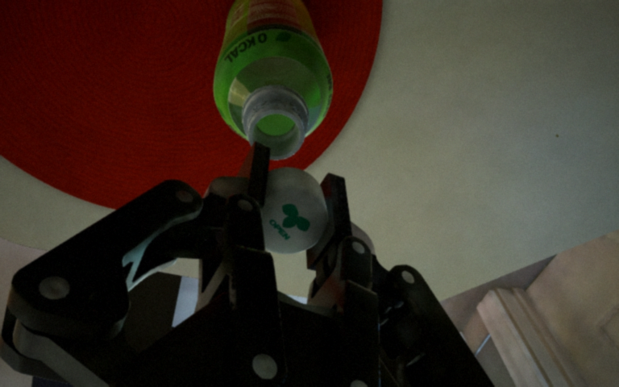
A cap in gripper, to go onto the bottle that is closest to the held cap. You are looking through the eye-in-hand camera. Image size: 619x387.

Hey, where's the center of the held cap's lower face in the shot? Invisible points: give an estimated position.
(285, 199)

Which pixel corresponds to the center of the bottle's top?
(276, 135)

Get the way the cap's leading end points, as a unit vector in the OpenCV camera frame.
[-0.10, -0.48, 0.87]

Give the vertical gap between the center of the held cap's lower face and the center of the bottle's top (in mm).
37 mm

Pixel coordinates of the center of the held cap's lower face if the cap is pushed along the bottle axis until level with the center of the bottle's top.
(282, 156)

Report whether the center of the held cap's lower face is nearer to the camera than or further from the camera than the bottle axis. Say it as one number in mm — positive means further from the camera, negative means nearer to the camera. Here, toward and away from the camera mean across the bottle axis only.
11

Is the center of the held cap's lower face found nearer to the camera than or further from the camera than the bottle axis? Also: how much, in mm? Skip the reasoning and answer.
further, 11 mm
